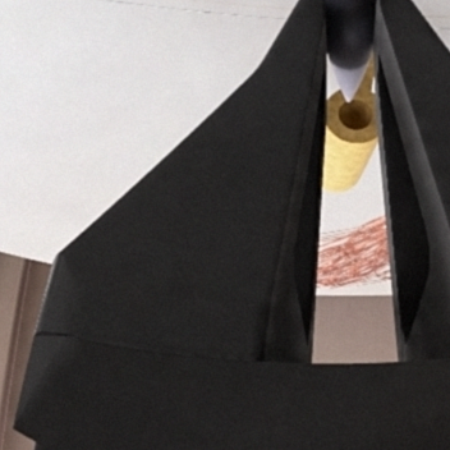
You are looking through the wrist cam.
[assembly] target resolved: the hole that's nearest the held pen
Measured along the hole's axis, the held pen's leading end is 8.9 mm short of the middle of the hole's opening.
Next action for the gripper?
Swing the held pen's back end 6° right and 3° to the far side, pivoting on its leading end. Move the held pen 2.6 mm right and 1.3 mm to the far side. Then guide it straight in.
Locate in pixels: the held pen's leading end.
[348, 100]
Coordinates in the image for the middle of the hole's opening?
[355, 114]
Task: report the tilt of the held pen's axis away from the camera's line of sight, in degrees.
24°
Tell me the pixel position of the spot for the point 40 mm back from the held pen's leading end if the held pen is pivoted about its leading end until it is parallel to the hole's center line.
[378, 6]
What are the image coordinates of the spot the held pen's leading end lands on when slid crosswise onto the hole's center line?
[361, 99]
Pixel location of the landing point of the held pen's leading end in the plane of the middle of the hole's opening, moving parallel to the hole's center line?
[343, 115]
